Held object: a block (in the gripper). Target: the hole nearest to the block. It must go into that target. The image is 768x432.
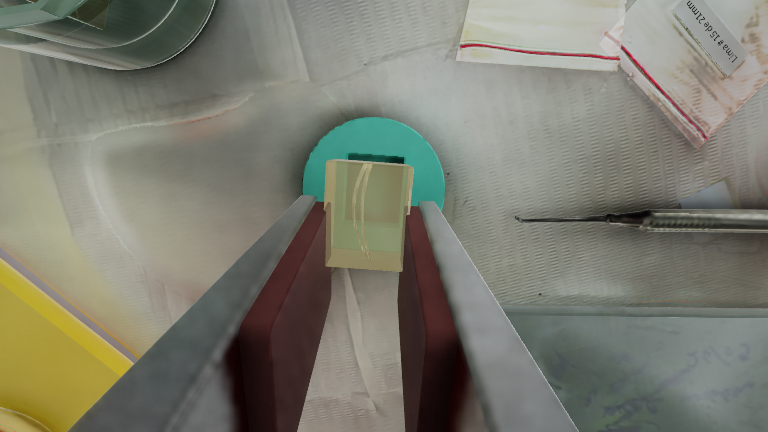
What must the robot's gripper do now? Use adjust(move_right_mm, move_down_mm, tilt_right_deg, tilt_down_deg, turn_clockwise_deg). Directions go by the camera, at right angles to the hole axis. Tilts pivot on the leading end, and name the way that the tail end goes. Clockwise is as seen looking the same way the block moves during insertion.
adjust(-0.1, 0.2, 0, 1, 0)

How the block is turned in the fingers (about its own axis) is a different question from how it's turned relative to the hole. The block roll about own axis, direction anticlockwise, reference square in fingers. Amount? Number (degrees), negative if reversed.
-1.6
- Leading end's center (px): (369, 206)
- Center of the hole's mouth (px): (373, 191)
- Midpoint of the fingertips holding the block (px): (365, 253)
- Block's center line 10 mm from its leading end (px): (367, 214)
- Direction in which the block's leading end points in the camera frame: [0.00, -0.17, 0.98]

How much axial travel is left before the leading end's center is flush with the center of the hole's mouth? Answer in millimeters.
Can't tell exactly from nearly end-on: about 27 to 39 mm. A side view would help.
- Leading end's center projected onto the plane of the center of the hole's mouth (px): (373, 190)
